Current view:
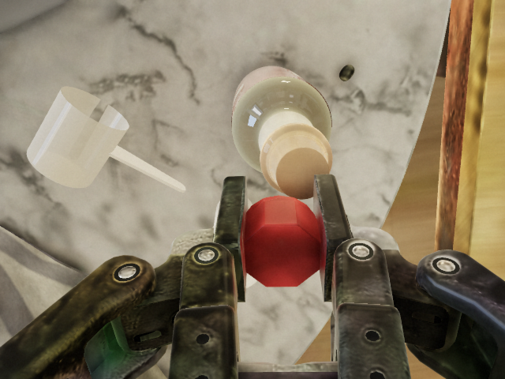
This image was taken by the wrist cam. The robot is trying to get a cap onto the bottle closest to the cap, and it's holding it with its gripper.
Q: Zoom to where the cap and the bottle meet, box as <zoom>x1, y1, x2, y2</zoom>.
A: <zoom>230, 100, 440, 310</zoom>
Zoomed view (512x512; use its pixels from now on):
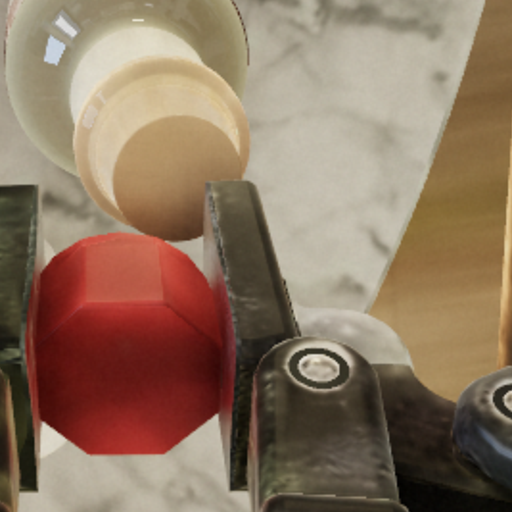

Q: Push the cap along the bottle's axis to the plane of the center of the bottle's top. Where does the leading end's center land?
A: [115, 283]

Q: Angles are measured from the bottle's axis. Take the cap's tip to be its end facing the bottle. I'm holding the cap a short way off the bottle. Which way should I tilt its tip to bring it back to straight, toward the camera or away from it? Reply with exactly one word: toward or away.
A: away

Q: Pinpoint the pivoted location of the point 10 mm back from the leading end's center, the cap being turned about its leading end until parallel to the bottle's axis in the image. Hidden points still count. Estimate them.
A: [127, 341]

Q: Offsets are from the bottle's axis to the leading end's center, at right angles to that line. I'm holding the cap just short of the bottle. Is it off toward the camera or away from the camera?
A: It's off away from the camera.

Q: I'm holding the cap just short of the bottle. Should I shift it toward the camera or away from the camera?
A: I should shift it toward the camera.

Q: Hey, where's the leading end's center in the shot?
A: [121, 310]

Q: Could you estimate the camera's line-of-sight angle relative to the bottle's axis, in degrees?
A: 17

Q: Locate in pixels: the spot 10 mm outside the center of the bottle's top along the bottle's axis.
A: [187, 201]

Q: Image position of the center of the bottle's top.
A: [177, 180]

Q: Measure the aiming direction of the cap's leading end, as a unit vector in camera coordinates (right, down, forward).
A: [0.01, -0.51, 0.86]

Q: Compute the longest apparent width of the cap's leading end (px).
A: 184

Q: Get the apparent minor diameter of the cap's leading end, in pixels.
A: 151

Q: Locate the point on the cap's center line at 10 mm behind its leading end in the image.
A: [123, 358]

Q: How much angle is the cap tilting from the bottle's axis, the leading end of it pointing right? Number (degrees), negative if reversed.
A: +6

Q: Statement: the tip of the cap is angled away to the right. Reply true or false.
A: true
